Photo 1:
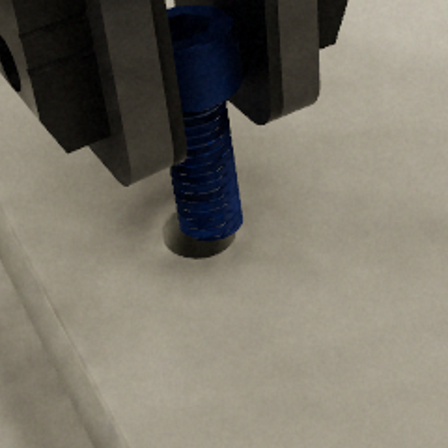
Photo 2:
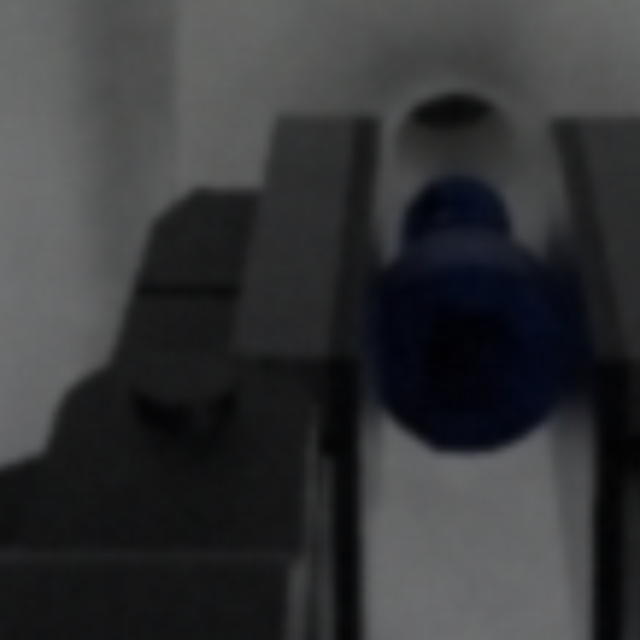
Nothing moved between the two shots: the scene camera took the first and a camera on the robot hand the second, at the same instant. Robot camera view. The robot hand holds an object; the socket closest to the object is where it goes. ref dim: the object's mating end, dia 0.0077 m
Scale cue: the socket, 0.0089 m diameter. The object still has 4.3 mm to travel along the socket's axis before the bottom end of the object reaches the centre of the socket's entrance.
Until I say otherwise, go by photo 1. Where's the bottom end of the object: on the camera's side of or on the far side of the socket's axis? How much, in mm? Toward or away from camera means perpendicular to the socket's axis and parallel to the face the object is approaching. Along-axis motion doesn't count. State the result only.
3.3 mm to the camera's side
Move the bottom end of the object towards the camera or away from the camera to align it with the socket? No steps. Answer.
away
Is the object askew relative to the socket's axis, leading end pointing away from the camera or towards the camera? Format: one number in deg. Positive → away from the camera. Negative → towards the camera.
-9.3
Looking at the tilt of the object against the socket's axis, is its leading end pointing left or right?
right
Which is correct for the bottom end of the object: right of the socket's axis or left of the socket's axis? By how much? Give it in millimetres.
1.6 mm right
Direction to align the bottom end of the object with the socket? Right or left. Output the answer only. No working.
left
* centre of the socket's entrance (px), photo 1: (198, 230)
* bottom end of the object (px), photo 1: (211, 223)
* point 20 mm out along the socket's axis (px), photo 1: (194, 104)
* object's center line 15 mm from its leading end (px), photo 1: (194, 116)
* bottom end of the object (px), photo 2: (456, 227)
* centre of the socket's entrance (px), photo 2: (455, 154)
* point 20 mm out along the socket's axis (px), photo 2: (470, 295)
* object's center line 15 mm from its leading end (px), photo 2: (463, 297)
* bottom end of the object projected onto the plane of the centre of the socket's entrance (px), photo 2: (453, 199)
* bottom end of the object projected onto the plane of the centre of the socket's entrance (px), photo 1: (212, 248)
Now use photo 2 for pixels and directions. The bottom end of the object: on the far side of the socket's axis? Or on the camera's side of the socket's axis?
far side
